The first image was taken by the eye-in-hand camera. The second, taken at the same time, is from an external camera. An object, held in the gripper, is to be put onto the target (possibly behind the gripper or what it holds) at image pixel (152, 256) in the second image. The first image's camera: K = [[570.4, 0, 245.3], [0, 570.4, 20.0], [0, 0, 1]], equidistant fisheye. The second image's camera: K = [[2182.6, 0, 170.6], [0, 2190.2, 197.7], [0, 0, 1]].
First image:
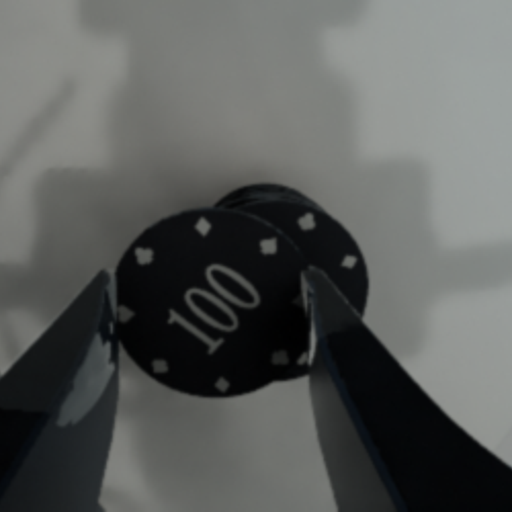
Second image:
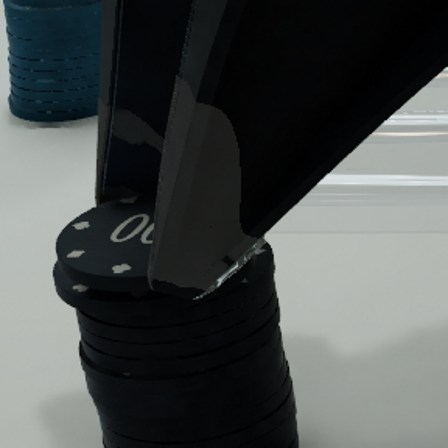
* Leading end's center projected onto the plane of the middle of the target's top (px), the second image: (167, 280)
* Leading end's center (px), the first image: (213, 304)
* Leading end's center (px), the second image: (161, 243)
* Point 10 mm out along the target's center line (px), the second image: (144, 207)
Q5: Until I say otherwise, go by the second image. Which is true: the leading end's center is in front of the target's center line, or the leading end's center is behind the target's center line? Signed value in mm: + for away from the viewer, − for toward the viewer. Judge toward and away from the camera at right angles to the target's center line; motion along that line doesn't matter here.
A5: -11.9
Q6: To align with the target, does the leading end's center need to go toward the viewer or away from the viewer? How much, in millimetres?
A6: Away, 11.9 mm
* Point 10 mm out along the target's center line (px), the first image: (278, 309)
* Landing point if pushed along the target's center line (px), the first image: (214, 292)
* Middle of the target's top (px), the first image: (275, 292)
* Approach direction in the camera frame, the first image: [-0.02, 0.14, 0.99]
